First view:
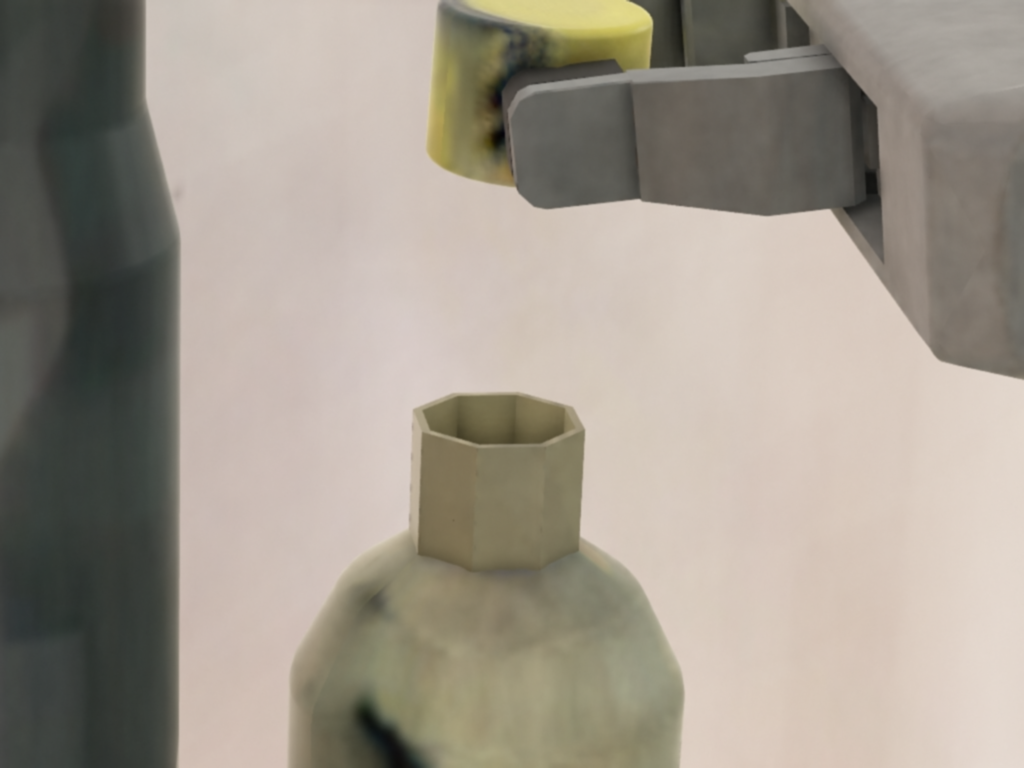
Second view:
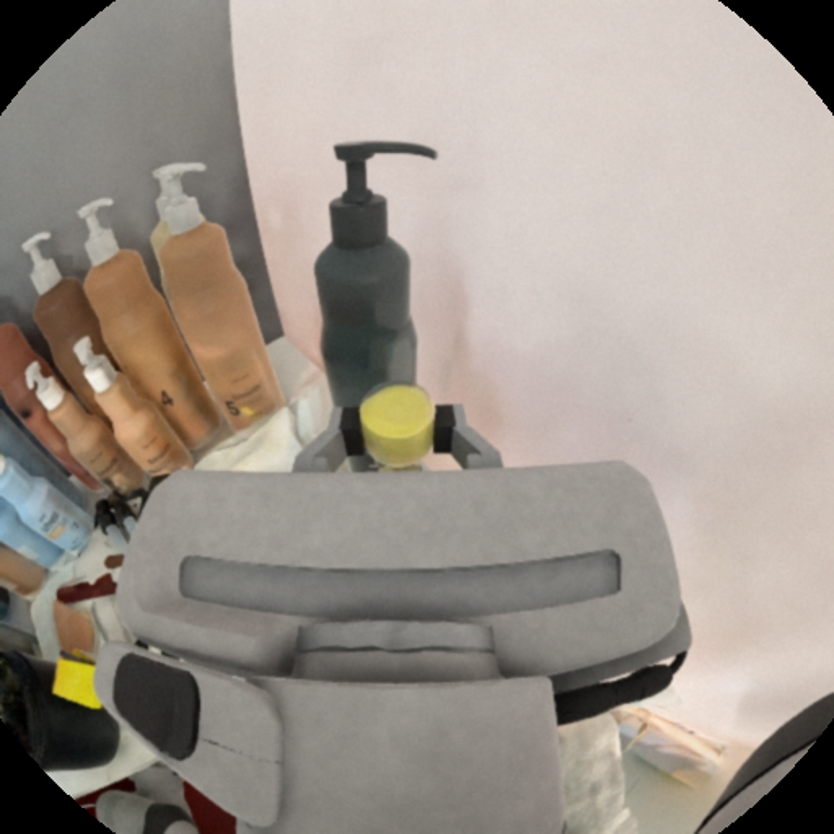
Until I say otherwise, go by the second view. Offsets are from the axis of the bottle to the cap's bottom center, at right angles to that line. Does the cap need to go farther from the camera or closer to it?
Farther from the camera, by 4 mm.
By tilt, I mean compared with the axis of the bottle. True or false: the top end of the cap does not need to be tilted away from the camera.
False
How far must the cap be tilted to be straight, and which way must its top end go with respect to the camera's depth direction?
1.9 degrees, top end away from the camera
